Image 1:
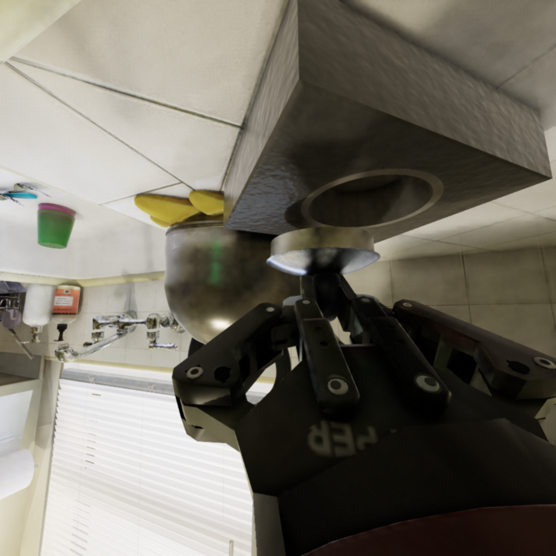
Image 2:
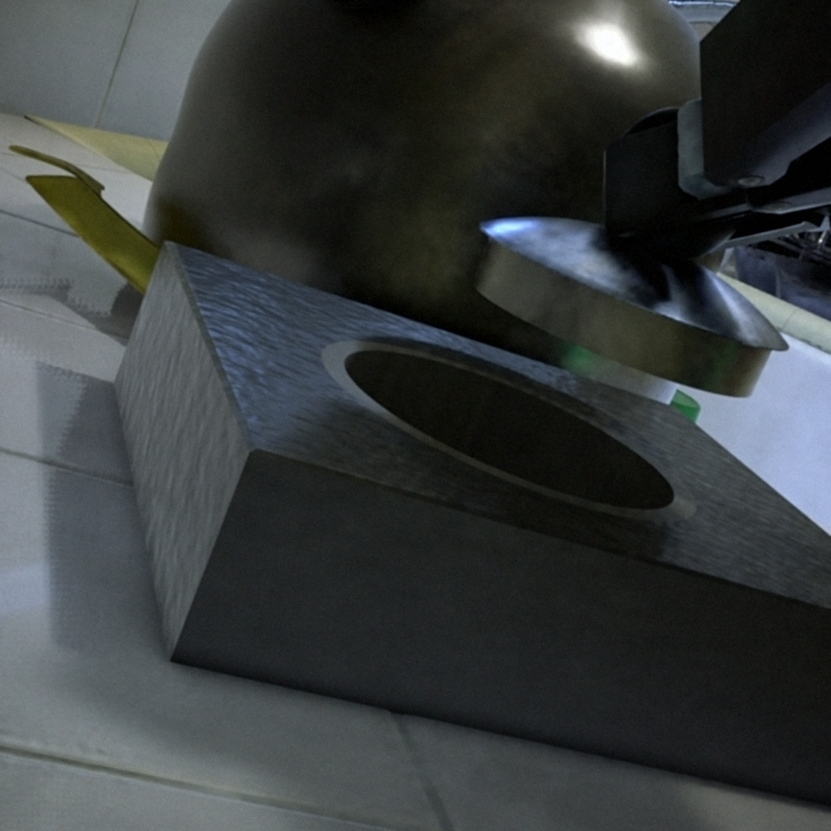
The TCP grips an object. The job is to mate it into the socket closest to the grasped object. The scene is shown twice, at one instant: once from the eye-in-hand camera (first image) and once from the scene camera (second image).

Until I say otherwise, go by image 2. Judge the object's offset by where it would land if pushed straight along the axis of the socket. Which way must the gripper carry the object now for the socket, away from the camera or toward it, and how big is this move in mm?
Toward the camera, 28.0 mm.

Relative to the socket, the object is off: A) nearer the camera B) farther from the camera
B

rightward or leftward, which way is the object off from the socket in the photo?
rightward
